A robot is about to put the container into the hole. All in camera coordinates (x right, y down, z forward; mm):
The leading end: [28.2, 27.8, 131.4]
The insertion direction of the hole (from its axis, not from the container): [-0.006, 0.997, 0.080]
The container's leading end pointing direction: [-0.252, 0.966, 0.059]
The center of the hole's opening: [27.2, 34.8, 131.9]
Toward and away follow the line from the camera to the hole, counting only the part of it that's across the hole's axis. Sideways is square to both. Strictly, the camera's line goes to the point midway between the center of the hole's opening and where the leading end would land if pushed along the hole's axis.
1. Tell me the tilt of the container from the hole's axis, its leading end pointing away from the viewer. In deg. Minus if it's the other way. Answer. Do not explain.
-4.1
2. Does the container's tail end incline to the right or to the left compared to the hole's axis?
right
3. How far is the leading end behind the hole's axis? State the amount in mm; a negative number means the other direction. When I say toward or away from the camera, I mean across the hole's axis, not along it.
0.2
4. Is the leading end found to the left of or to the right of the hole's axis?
right
